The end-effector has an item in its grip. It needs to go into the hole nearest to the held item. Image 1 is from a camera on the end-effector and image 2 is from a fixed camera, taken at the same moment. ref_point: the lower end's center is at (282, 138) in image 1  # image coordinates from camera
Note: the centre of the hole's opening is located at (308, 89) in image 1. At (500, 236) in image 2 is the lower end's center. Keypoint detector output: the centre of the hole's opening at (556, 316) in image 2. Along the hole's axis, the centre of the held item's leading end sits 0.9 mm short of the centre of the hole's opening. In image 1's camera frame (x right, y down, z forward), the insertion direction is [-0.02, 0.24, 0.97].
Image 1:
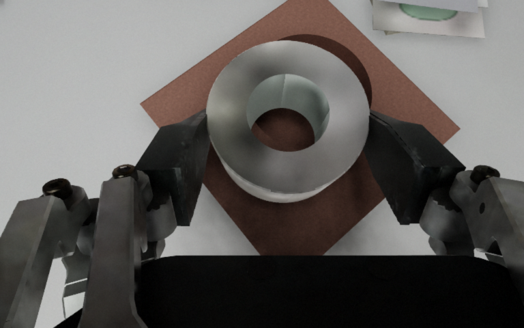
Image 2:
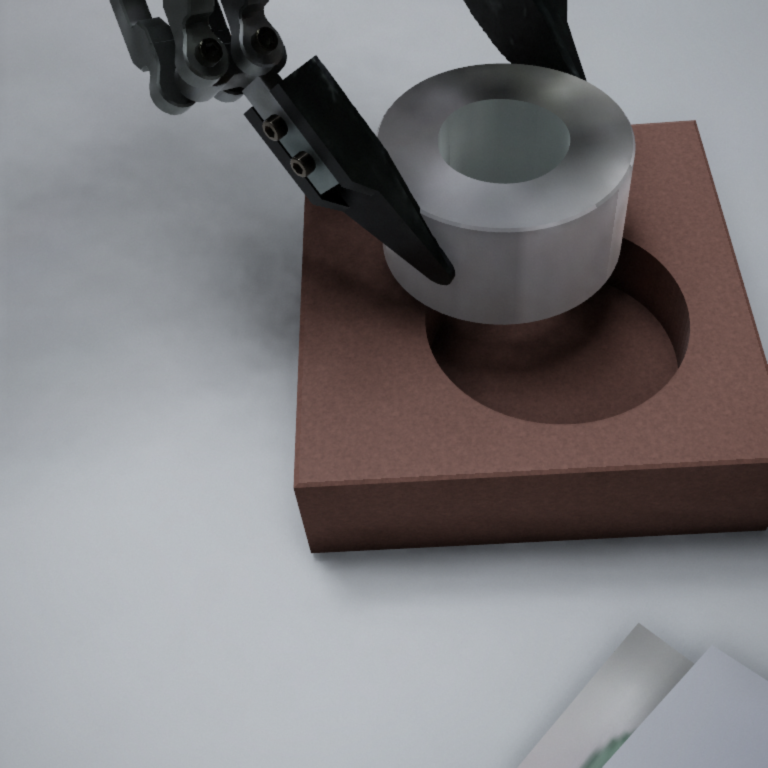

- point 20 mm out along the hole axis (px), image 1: (316, 68)
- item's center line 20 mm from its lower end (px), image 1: (285, 123)
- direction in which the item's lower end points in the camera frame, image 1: [0.00, 0.23, 0.97]
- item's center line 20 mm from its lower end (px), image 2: (502, 179)
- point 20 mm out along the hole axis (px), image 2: (560, 261)
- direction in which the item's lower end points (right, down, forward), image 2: [0.07, 0.61, 0.79]
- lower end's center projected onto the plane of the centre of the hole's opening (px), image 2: (500, 239)
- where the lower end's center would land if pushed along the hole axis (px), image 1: (281, 138)
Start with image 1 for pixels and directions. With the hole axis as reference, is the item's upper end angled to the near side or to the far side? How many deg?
near side, 1 degree
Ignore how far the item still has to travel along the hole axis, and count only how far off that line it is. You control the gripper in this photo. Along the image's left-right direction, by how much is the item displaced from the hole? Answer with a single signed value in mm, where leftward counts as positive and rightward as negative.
+4.9 mm
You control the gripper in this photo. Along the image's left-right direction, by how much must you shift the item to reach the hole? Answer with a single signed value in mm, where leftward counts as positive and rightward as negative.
-4.9 mm
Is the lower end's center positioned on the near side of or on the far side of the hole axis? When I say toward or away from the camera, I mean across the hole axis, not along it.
near side
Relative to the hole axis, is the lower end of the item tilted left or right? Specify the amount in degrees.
right, 1 degree
